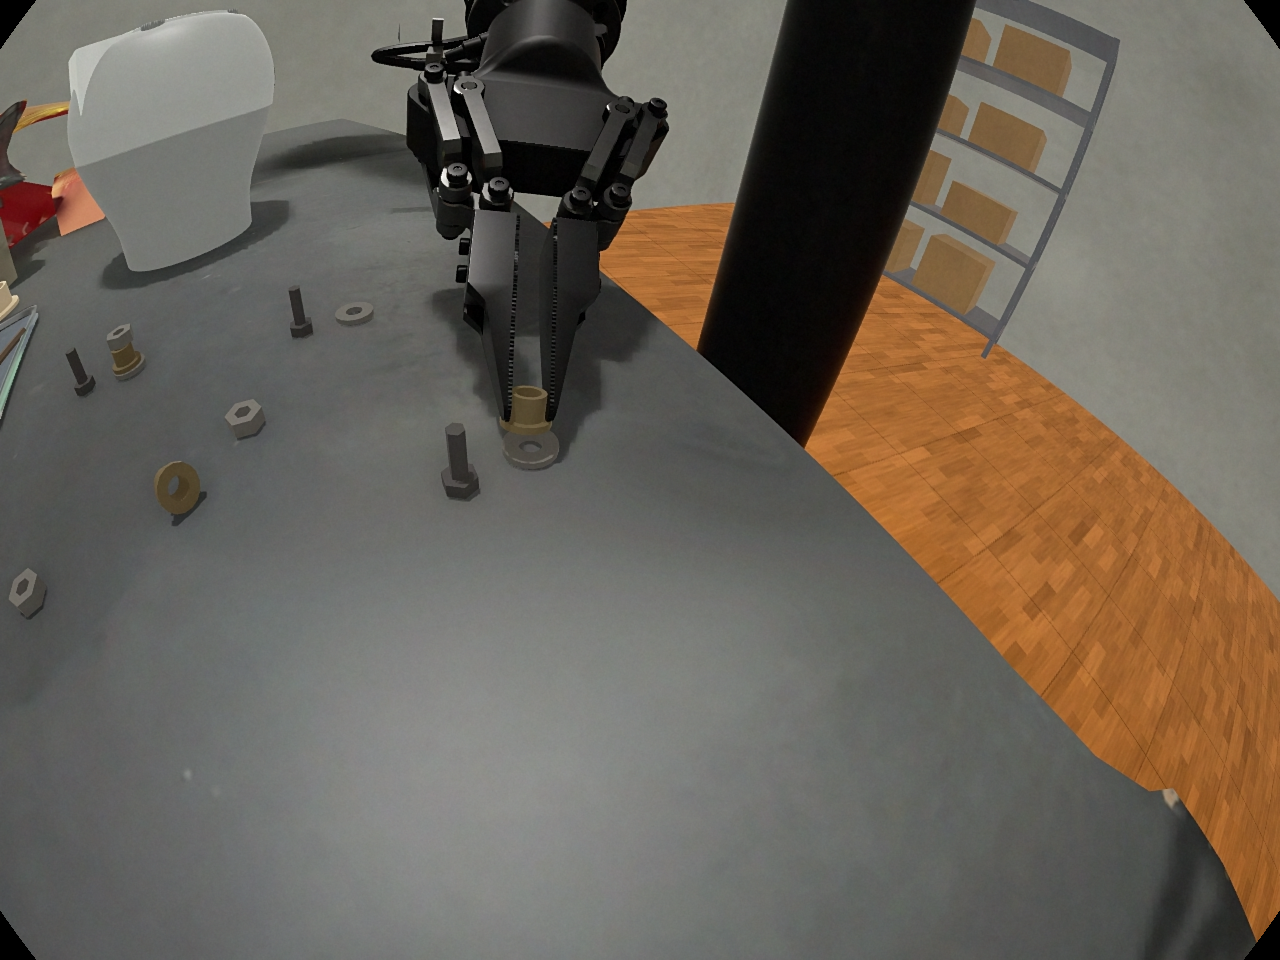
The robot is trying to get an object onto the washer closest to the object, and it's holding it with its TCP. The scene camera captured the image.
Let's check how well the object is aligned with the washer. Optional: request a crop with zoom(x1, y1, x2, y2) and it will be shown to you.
zoom(450, 370, 590, 510)
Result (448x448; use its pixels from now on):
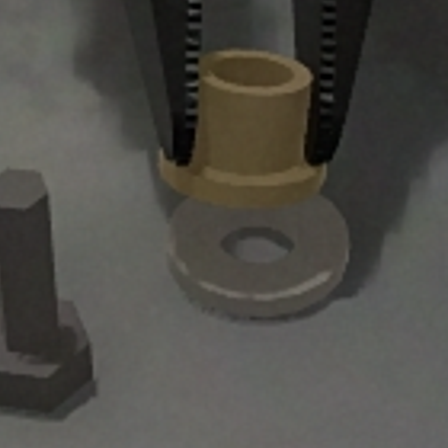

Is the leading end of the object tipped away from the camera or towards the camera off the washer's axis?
towards

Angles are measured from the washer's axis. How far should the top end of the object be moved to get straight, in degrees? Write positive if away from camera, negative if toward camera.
-15°

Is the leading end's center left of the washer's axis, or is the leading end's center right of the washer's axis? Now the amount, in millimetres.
1.5 mm left

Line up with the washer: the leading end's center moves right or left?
right
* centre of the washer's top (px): [257, 235]
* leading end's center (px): [241, 172]
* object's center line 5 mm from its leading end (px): [247, 116]
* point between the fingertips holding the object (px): [252, 180]
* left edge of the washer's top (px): [165, 233]
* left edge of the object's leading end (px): [158, 165]
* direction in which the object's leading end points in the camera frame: [-0.18, 0.86, 0.48]
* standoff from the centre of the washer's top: 7.0 mm
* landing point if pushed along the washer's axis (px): [239, 234]
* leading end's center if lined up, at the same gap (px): [259, 172]
